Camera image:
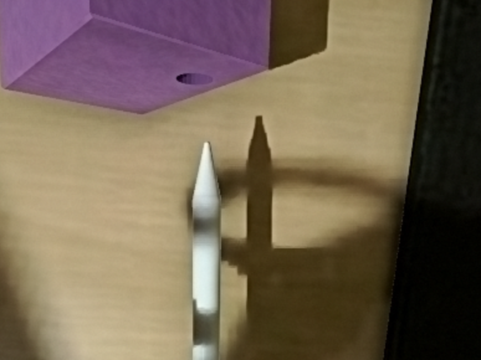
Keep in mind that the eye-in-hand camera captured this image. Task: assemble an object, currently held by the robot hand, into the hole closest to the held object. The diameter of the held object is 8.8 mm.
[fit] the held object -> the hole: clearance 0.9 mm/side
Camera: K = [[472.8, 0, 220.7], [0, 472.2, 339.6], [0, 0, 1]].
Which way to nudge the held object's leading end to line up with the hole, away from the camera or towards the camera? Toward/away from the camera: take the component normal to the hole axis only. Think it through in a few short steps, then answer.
Leading end at x=207, y=141, hole at x=194, y=79
Gap along the axis ≈ 15.6 mm
Pushed straight in, it lands at x=207, y=85
Its miss has a component of 5.7 px away from the camera
Scale that way ≈ 1.05 px/mm
Offset = 5.7 / 1.05 = 5.4 mm
Final answer: Towards
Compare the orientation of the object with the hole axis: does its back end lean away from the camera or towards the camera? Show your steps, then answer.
If it were straight, the object would be seen about 80° from end-on
It's seen about 77° from end-on
Its back end leans 80 - 77 = 3° towards the camera, so its leading end points away from the camera
Final answer: Towards
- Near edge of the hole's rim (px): x=194, y=73
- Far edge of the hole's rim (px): x=194, y=84
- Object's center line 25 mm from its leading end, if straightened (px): x=206, y=226
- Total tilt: 4°
